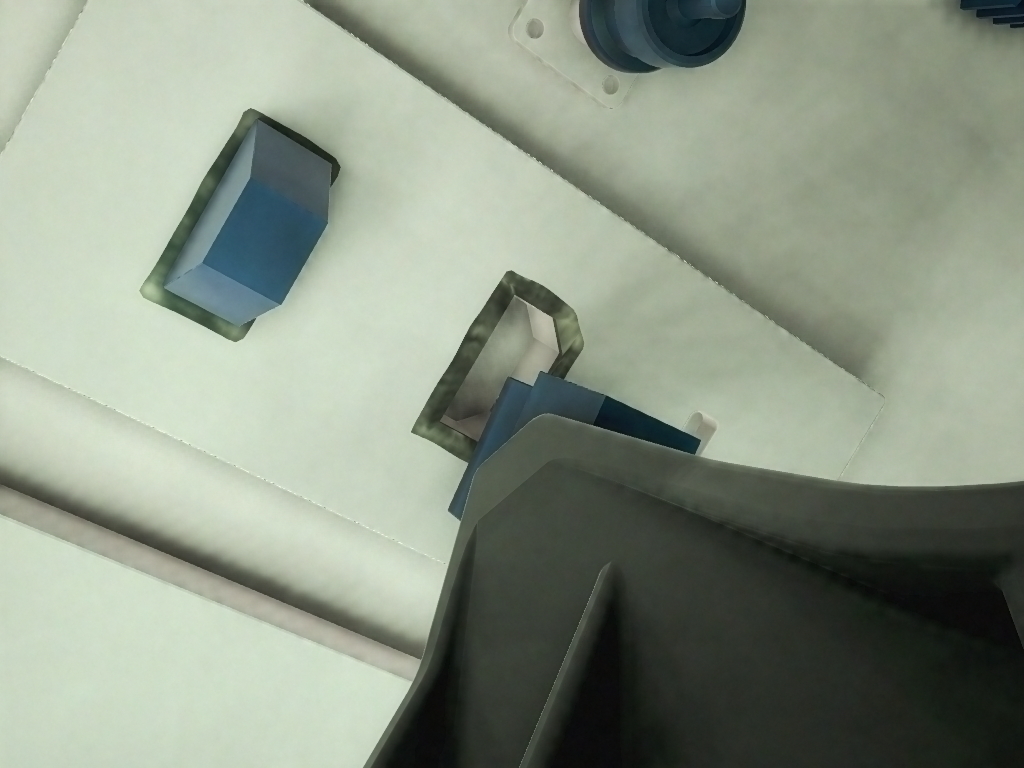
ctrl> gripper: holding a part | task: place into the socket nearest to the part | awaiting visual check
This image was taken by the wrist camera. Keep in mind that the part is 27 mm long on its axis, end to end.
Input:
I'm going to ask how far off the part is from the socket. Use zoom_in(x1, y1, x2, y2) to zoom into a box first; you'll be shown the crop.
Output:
zoom_in(310, 230, 730, 650)
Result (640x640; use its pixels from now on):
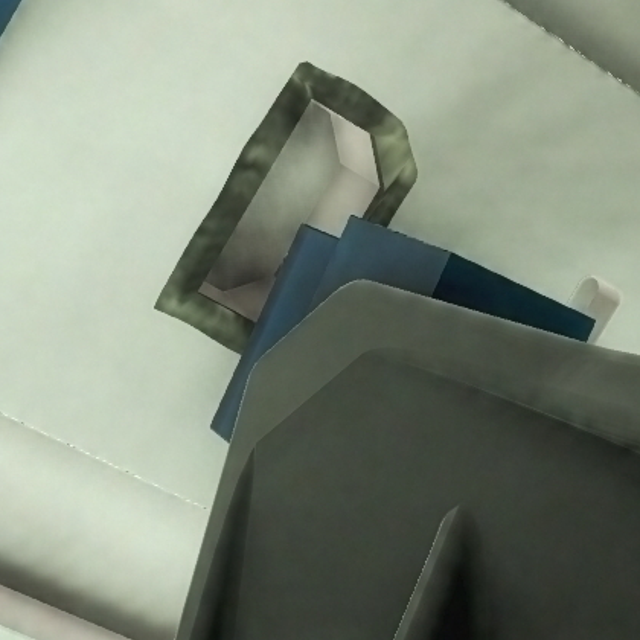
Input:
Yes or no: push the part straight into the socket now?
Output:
No. Swing the part's rear end 2 deg to the left and 5 deg toward the bottom of the picture, pivoting on its leading end. Move the part 3 mm to the right and 7 mm toward the top of the picture. Then guide it straight in.
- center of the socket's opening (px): (302, 223)
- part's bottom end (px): (302, 345)
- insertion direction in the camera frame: [-0.34, -0.25, 0.91]
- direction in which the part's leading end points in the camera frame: [-0.38, -0.16, 0.91]
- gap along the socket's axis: 9 mm
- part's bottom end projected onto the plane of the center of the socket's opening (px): (268, 313)
